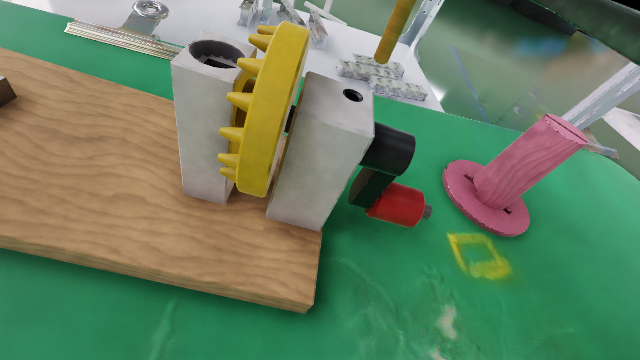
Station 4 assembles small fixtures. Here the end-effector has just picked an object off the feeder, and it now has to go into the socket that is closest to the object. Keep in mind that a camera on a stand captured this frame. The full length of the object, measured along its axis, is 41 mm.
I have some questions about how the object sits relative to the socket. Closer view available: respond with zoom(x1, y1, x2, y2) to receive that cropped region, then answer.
zoom(280, 0, 430, 150)
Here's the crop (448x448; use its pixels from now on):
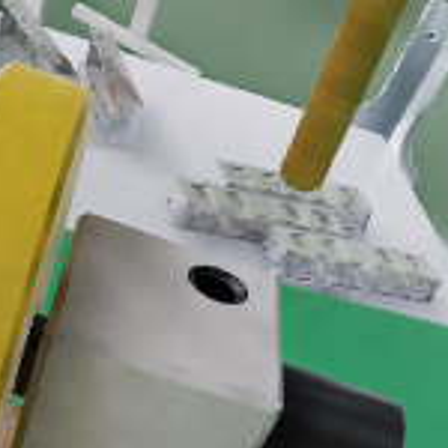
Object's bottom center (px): [297, 184]
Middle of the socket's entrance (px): [218, 284]
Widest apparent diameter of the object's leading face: 46 px
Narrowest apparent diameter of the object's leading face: 18 px
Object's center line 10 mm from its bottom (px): [339, 90]
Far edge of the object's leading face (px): [301, 176]
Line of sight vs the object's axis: 69.1°
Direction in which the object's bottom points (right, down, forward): [-0.26, 0.64, 0.72]
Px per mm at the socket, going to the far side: 4.0
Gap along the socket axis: 15 mm
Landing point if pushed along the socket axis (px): [243, 297]
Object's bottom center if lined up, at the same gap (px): [269, 169]
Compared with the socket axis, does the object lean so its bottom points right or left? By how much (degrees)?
1.6° right
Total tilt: 1.6°
